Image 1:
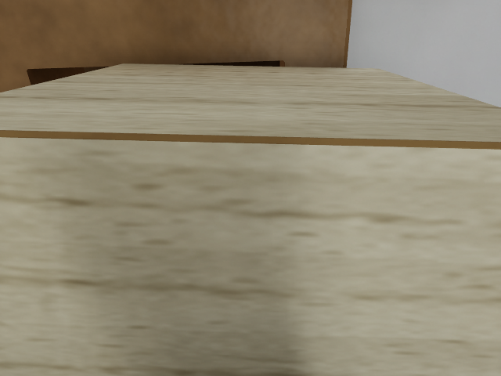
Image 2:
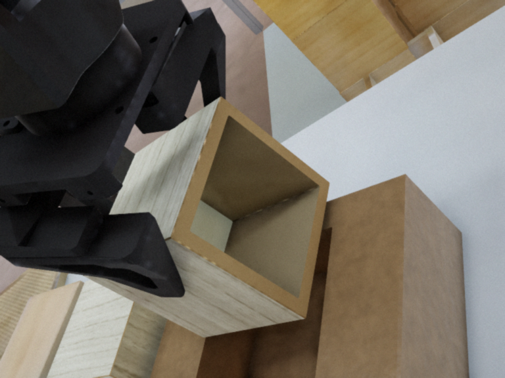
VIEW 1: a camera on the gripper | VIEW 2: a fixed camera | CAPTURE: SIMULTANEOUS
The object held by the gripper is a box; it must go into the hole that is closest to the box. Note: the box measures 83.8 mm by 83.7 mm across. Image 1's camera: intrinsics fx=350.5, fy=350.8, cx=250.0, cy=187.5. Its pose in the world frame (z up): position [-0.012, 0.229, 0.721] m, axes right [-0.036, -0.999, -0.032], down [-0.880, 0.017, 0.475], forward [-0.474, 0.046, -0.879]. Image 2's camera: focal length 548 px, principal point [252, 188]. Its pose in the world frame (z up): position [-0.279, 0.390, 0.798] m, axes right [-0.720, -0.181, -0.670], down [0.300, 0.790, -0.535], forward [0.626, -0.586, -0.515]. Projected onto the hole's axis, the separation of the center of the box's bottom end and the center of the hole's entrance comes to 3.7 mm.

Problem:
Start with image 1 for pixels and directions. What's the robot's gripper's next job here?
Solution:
Swing the box's tail end 4° away from the camera, pivoting on its leading end. Twist it 3° counterclockwise, as seen from its tail end. Move the box 28.1 mm left and 10.2 mm away from the camera. Then slide it straight in.
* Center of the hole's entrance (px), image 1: [171, 181]
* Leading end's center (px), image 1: [248, 184]
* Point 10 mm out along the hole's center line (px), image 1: [165, 194]
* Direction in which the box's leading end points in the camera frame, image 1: [0.03, -0.41, 0.91]
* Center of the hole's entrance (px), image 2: [261, 311]
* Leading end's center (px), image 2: [266, 261]
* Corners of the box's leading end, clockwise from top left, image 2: [236, 220], [330, 182], [306, 319], [203, 338]
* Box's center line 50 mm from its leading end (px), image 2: [200, 219]
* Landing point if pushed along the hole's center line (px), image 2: [270, 264]
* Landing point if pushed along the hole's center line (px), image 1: [249, 179]
